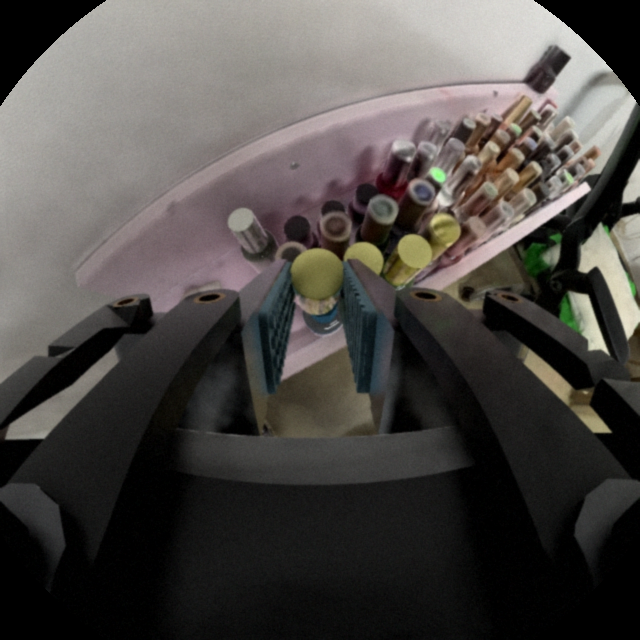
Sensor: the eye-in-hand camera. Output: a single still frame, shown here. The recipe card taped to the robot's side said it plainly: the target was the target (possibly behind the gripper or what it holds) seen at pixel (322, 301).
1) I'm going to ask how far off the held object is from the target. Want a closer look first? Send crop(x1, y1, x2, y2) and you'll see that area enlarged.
crop(270, 230, 370, 330)
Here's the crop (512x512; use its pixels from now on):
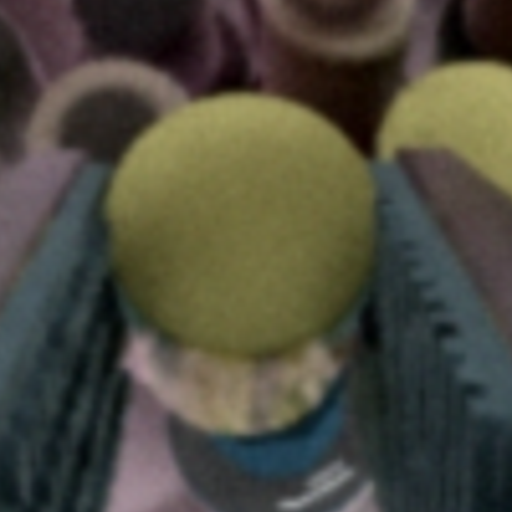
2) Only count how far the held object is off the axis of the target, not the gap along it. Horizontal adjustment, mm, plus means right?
2.5 mm
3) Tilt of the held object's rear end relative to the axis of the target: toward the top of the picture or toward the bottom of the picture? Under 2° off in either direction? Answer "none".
none
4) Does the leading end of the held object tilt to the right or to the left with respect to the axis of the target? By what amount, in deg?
3° left
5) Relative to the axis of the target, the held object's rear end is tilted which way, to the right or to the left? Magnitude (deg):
3° right
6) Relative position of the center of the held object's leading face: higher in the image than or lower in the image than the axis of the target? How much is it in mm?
3.4 mm higher
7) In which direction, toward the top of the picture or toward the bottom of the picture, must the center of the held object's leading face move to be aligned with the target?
Down
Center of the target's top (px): (266, 367)
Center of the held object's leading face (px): (240, 329)
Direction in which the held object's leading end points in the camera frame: [-0.02, 0.14, 0.99]
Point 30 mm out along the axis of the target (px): (254, 297)
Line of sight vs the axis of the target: 11°
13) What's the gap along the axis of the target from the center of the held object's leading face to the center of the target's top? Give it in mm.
Hard to tell when looking along the axis: probably 0 to 8 mm. A side view would help.
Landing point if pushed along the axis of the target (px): (241, 334)
